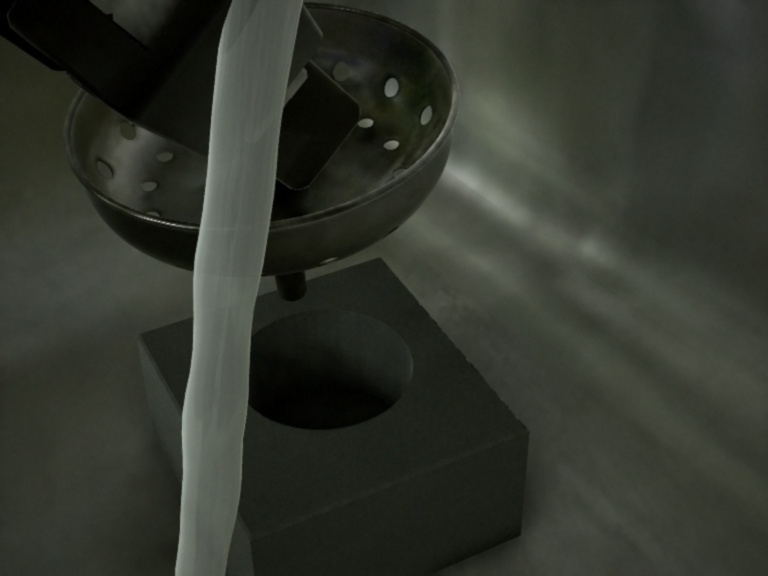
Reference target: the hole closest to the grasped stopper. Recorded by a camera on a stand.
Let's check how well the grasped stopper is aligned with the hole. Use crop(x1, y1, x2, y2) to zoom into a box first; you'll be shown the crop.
crop(40, 70, 440, 470)
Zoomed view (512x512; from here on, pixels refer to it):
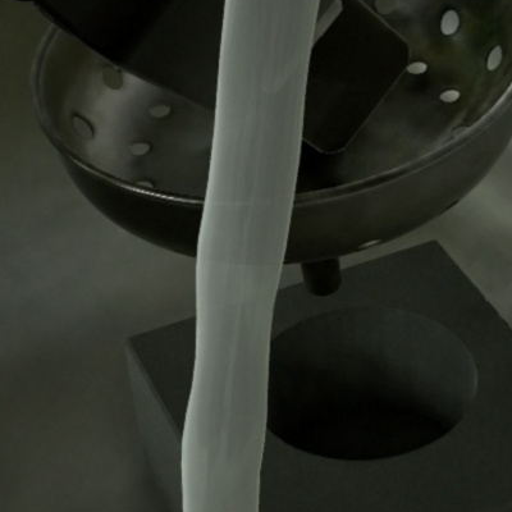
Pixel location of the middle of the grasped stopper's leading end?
(324, 286)
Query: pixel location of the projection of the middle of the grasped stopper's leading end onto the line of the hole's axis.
(358, 301)
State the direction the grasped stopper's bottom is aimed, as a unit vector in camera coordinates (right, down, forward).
[0.07, 0.74, 0.67]
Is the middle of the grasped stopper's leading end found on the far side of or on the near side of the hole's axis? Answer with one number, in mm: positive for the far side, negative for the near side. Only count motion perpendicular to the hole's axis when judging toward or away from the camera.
5
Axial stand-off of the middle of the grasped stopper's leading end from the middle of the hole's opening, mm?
18 mm
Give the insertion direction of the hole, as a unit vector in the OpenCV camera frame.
[0.01, 0.78, 0.62]
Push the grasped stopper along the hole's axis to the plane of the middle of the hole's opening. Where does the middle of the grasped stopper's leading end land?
(329, 363)
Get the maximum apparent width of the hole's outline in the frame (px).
228 px
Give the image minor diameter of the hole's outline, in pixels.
153 px
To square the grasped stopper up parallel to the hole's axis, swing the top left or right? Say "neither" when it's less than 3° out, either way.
right
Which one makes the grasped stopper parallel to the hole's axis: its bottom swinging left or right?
left
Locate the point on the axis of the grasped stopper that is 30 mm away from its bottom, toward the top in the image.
(301, 152)
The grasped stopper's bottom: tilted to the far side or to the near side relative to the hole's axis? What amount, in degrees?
far side, 4°
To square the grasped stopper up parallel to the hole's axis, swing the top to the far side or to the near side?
far side
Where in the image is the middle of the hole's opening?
(363, 379)
